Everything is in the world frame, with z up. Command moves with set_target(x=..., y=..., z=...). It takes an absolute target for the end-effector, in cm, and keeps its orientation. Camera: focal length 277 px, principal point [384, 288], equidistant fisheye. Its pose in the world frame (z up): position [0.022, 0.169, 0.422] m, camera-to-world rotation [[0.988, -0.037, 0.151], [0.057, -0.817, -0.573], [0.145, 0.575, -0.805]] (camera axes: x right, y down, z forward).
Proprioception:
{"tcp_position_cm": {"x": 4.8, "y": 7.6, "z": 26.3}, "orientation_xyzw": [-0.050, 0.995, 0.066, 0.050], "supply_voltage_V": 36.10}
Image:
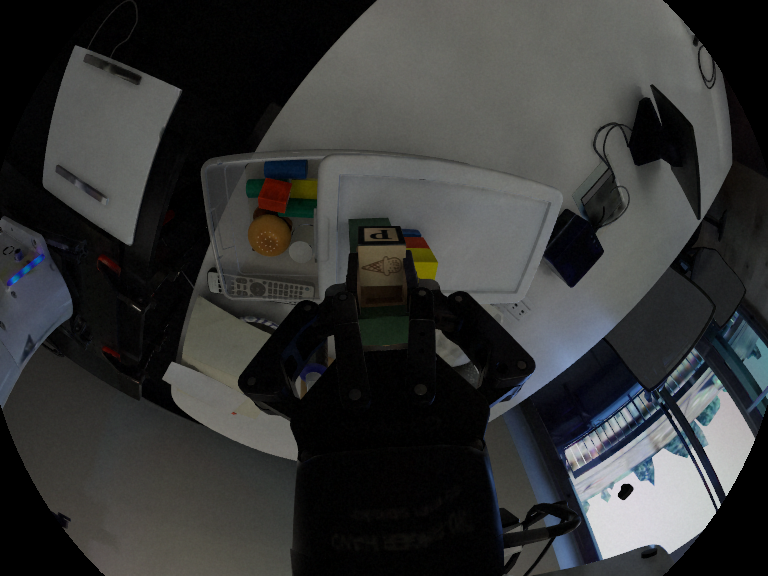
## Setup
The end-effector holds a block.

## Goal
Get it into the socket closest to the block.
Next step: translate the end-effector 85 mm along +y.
set_target(x=4.8, y=16.1, z=26.3)
